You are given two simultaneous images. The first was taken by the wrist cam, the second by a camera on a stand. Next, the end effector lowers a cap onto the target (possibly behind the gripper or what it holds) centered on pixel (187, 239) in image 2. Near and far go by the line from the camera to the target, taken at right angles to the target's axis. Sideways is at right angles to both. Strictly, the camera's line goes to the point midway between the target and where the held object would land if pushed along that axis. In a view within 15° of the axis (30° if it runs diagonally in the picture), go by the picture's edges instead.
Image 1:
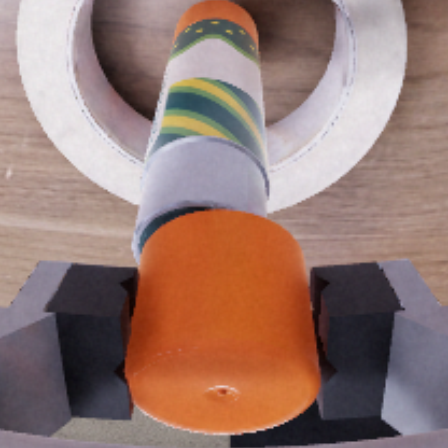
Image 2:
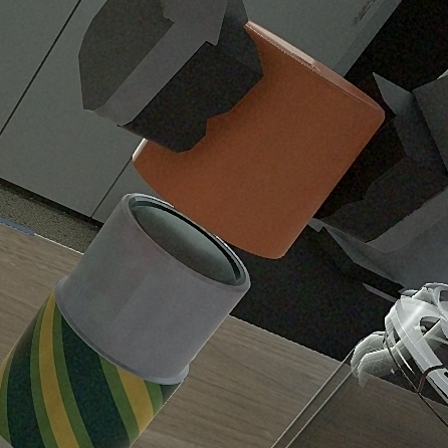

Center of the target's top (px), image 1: (200, 253)
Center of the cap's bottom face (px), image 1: (222, 268)
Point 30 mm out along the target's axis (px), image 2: (306, 78)
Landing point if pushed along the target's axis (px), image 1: (223, 235)
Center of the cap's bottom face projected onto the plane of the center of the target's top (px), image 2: (176, 246)
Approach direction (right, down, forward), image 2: [-0.51, 0.76, 0.40]
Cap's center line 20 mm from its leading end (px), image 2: (288, 87)
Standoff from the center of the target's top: 8.2 mm
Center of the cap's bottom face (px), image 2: (208, 203)
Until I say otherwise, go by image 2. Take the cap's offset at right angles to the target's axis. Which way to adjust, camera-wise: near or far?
Far.
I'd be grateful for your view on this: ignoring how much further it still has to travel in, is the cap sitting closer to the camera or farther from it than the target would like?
closer
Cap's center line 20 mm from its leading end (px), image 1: (222, 370)
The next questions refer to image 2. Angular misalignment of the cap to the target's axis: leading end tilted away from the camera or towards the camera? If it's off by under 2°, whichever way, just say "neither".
neither
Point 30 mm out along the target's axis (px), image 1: (191, 394)
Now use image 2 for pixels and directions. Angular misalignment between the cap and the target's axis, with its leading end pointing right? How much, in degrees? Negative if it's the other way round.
2
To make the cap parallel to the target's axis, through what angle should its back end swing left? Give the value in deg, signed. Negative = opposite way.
-2
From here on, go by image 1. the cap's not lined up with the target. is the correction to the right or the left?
to the left
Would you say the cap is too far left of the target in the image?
No
